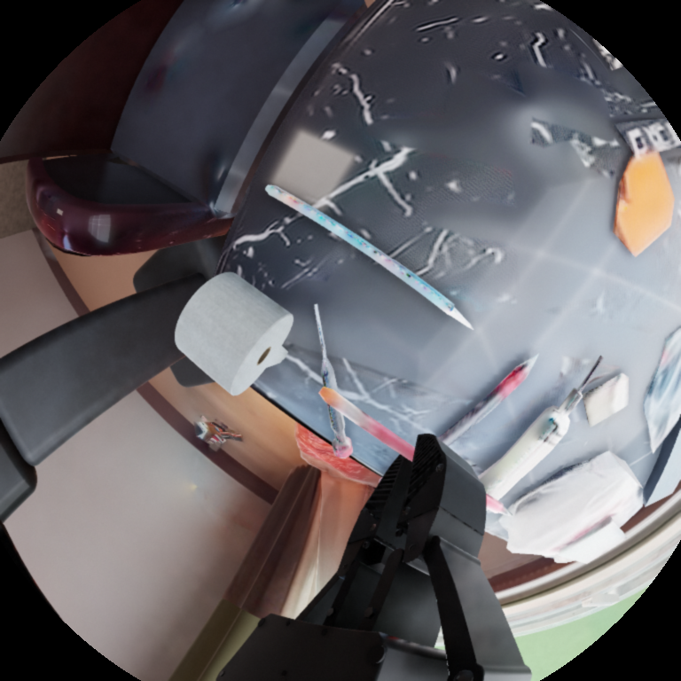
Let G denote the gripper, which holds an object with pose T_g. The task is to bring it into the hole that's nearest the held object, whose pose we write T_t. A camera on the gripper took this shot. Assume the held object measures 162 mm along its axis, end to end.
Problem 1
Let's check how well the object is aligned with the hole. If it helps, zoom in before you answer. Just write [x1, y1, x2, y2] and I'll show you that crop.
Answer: [220, 290, 380, 450]
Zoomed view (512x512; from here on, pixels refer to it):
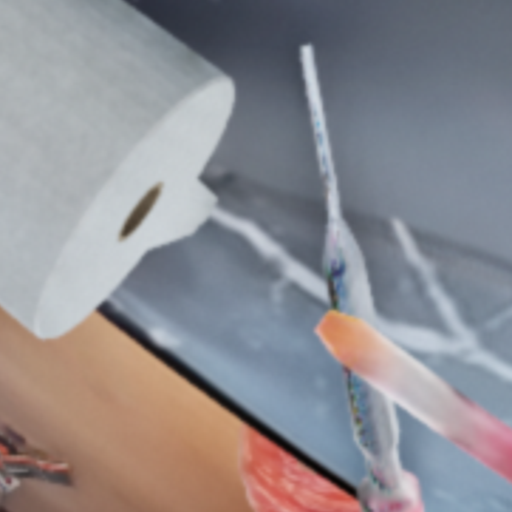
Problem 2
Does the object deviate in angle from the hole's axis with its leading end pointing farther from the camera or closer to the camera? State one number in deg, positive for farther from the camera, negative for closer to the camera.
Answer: 0
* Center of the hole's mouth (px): (140, 212)
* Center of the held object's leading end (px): (322, 319)
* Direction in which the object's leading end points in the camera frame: [-0.80, -0.60, 0.01]
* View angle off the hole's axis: 78°
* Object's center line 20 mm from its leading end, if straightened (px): (425, 391)
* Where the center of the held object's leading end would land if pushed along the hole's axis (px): (151, 193)
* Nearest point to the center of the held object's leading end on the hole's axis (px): (309, 337)
